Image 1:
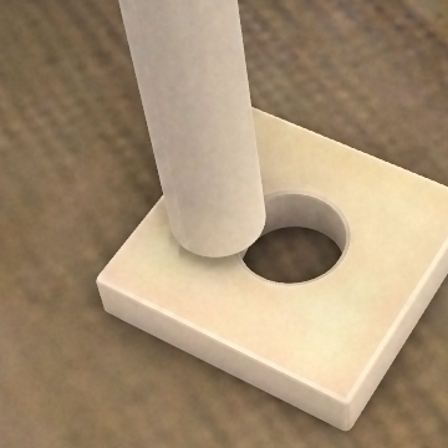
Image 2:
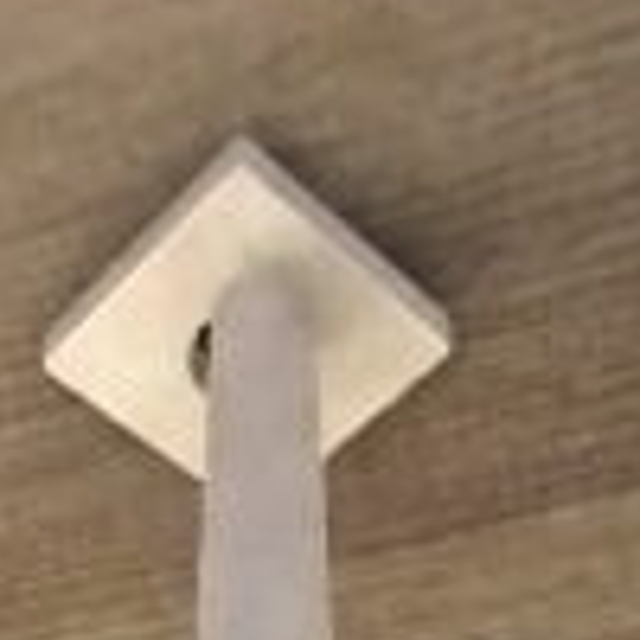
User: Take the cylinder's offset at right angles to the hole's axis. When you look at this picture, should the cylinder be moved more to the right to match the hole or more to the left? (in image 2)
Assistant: left
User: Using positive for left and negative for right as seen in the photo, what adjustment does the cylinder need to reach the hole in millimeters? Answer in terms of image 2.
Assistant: +1.9 mm
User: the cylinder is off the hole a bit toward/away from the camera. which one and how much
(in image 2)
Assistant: toward, 10.9 mm
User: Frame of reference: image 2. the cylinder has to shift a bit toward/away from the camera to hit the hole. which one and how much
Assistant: away, 10.9 mm
